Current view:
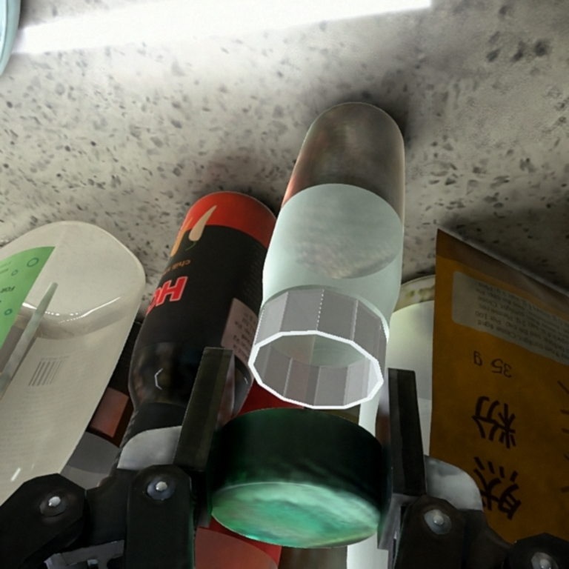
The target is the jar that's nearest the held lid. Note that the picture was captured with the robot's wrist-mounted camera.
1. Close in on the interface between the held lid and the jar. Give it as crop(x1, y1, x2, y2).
crop(160, 299, 430, 569)
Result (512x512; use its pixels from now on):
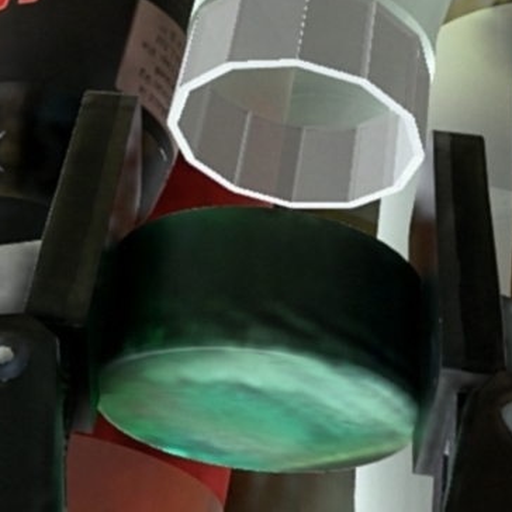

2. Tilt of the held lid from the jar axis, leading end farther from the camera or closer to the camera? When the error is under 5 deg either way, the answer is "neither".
neither

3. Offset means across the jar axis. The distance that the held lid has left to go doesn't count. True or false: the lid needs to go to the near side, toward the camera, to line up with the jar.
True

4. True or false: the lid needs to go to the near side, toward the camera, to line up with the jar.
True

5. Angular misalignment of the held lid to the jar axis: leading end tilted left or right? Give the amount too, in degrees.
Left, 4 deg

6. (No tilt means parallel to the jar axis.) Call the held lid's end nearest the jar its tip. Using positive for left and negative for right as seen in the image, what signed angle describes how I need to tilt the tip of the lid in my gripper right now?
-4°

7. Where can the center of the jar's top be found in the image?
(294, 139)

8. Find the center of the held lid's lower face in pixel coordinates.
(265, 284)

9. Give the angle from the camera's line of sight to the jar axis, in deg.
56 deg

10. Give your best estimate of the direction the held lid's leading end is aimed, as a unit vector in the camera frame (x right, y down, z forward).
[0.10, -0.74, 0.66]

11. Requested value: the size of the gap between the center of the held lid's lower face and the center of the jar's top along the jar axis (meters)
0.0202 m

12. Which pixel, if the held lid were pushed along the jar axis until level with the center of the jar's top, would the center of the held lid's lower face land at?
(287, 155)

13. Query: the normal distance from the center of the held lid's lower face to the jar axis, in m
0.0044 m
